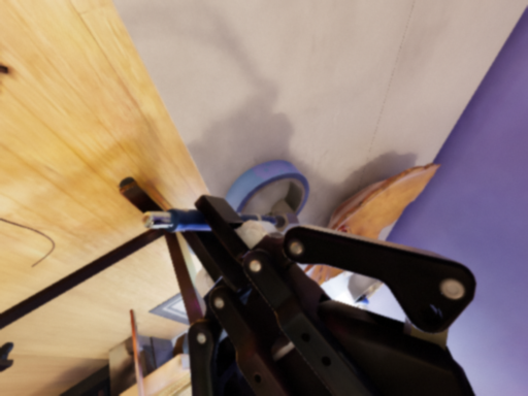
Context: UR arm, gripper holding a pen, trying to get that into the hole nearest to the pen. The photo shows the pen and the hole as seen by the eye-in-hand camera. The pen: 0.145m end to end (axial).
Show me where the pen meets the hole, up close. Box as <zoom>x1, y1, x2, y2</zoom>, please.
<zoom>230, 150, 340, 260</zoom>
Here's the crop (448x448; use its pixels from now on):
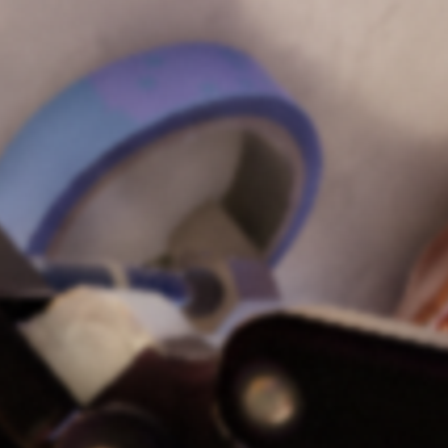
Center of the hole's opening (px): [198, 292]
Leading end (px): [189, 291]
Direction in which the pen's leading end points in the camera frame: [0.39, 0.11, 0.91]
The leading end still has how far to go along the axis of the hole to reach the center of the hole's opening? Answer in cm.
Can't tell exactly at this size: roughly 0.00 to 1.50 cm. A closer look would help.
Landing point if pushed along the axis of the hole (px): [191, 291]
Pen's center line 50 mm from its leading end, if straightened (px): [102, 290]
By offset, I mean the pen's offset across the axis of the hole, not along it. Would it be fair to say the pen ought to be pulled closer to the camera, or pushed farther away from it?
pulled
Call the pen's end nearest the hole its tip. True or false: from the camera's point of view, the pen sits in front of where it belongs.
False
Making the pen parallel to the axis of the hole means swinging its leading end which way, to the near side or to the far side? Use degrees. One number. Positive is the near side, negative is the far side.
0
